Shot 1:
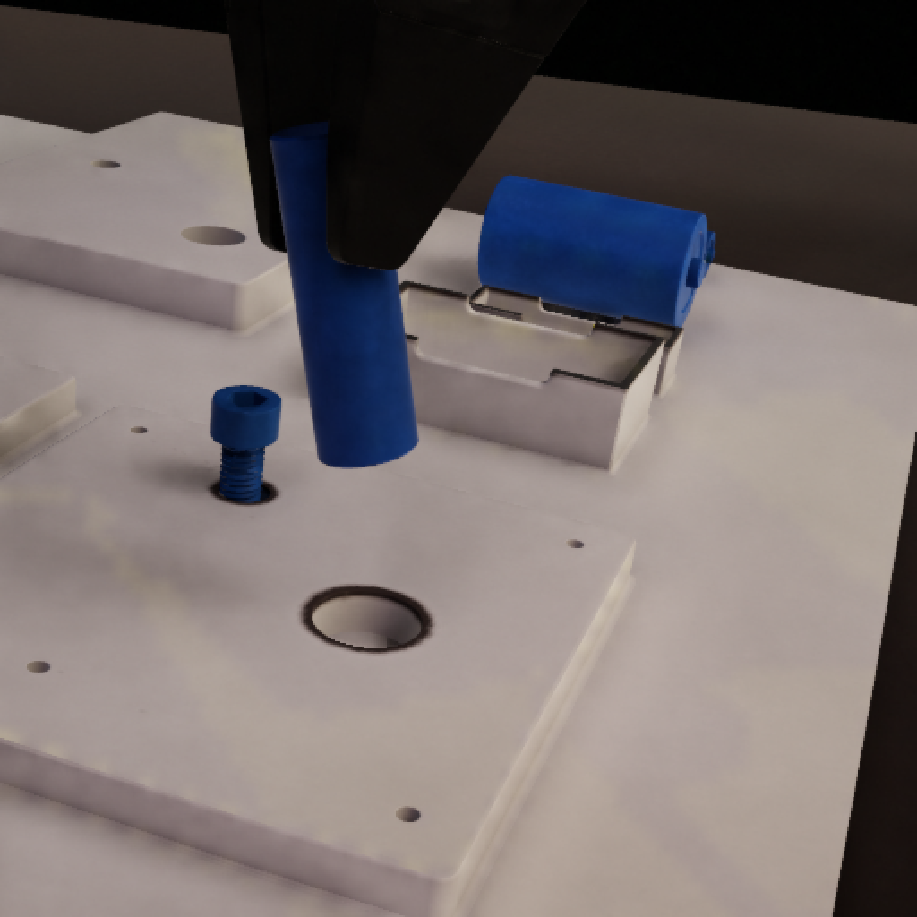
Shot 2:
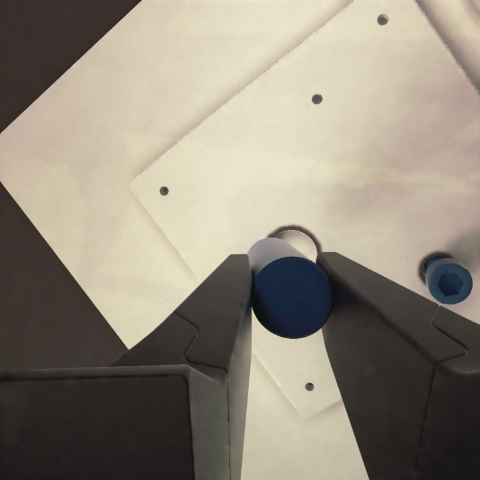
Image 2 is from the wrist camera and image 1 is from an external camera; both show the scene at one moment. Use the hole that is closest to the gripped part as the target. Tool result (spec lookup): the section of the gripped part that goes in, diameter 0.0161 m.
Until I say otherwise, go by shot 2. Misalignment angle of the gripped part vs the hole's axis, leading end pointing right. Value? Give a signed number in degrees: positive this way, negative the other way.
-12
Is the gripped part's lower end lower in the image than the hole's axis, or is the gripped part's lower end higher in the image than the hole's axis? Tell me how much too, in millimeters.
5.1 mm higher
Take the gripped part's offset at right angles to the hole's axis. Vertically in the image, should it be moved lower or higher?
Lower
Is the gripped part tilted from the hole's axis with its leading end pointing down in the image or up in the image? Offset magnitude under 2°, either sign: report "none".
Down
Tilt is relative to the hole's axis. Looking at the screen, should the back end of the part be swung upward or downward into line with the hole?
downward
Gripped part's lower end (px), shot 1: (369, 452)
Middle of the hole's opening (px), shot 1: (367, 617)
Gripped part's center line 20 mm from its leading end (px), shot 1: (351, 325)
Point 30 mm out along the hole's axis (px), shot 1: (385, 452)
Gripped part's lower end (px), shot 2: (271, 264)
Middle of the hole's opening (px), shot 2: (291, 255)
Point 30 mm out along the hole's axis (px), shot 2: (282, 280)
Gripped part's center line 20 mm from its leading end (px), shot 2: (278, 275)
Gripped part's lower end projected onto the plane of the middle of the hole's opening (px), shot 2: (283, 240)
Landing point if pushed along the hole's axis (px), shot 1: (350, 633)
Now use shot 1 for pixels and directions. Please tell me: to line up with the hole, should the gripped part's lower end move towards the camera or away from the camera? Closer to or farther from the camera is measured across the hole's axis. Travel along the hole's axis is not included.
Away
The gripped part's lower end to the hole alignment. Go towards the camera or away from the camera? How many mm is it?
5.4 mm away
